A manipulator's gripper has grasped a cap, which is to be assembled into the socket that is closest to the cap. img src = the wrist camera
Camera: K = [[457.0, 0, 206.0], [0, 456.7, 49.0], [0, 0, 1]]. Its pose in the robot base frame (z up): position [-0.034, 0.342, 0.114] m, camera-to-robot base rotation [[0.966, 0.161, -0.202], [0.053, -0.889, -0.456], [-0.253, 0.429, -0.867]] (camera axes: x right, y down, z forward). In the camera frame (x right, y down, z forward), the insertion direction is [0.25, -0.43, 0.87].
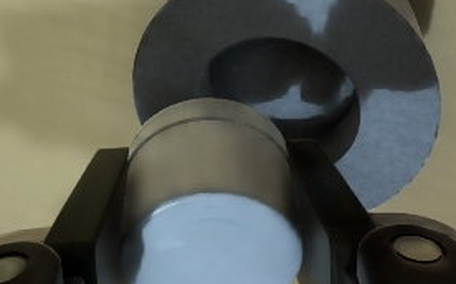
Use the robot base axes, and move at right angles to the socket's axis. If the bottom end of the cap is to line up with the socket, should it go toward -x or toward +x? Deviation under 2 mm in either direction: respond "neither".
+x
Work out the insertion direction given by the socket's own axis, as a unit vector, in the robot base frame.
[0.00, 0.00, -1.00]
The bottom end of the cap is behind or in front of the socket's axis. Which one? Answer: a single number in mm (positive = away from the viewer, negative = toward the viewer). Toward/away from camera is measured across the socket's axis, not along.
8.3
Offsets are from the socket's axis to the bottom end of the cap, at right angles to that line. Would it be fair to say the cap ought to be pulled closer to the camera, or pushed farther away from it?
pulled
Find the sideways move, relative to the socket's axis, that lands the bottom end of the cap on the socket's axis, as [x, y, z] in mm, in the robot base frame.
[10.8, 6.8, 0.0]
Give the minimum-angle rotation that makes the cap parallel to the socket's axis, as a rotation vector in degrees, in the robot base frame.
[2, -16, 0]
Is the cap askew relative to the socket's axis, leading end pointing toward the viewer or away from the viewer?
away
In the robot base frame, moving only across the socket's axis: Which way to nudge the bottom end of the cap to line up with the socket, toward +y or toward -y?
+y
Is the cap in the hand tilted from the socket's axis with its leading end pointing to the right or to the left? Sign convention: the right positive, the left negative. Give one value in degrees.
-15
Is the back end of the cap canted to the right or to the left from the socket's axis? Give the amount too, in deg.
right, 15°
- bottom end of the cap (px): [208, 165]
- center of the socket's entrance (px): [273, 112]
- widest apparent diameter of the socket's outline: 169 px
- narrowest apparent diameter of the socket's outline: 138 px
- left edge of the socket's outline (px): [195, 87]
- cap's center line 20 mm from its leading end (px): [210, 246]
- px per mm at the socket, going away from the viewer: 3.8
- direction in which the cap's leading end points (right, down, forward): [-0.02, -0.43, 0.90]
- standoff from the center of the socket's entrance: 13.2 mm
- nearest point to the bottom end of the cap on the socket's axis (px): [264, 150]
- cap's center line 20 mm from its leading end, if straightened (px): [178, 244]
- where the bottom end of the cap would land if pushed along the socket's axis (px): [222, 128]
